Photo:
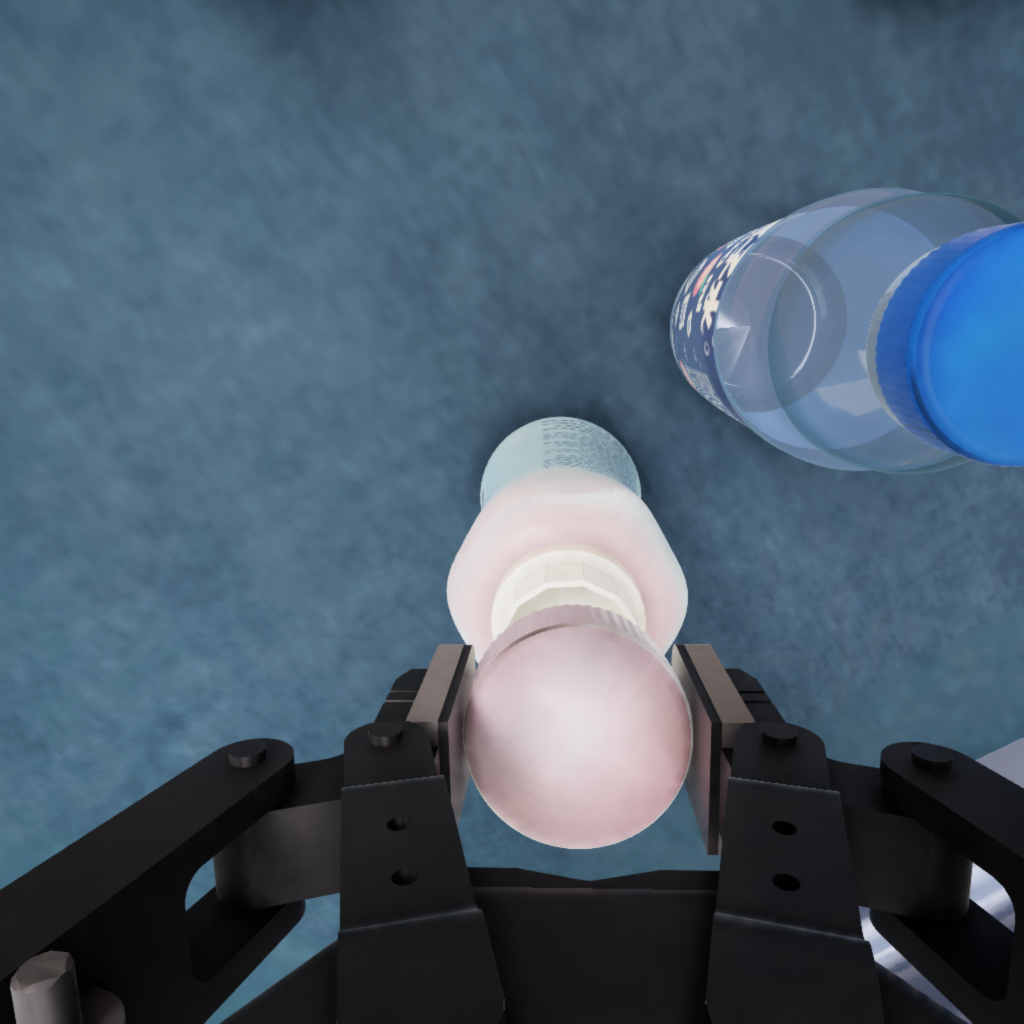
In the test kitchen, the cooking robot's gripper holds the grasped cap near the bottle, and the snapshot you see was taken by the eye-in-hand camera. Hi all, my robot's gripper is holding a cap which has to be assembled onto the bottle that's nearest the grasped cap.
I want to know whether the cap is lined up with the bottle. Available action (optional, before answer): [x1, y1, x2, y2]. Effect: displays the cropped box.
[340, 420, 760, 840]
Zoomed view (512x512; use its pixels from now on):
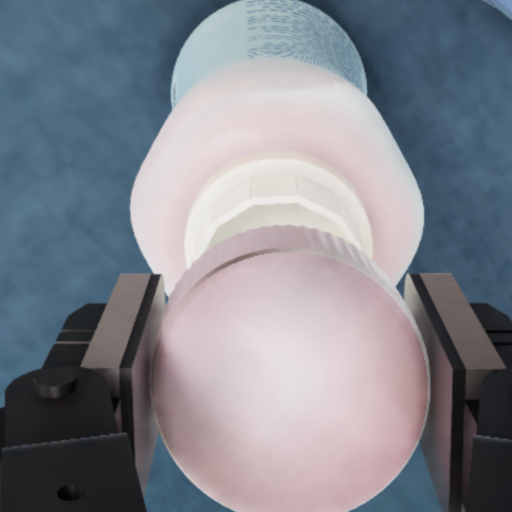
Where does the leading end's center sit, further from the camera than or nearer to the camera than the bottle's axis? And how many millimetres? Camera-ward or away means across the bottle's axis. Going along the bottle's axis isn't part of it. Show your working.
Leading end at (284, 350), bottle at (279, 278)
Gap along the axis ≈ 34.1 mm
Pushed straight on, it lands at (281, 264)
Its miss has a component of 14.3 px nearer to the camera
Scale that way ≈ 4.84 px/mm
Offset = 14.3 / 4.84 = 3.0 mm
So: Nearer, 3.0 mm
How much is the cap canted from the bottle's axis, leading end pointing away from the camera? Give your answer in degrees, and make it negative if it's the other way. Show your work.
Leading end at (284, 350)
10 mm back along its center line: (286, 370)
If it were straight, that would be at (285, 383)
The difference has a component of 12.2 px nearer to the camera
At about 6.14 px/mm, that's 12.2 / 6.14 = 2.0 mm
Its tail end leans asin(2.0 / 10) = 12° that way, so its leading end points further from the camera
So: 12
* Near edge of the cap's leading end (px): (279, 223)
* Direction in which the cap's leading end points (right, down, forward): [0.05, -0.05, 1.00]
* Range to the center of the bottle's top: 18.8 cm
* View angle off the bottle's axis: 24°
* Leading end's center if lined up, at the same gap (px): (282, 367)
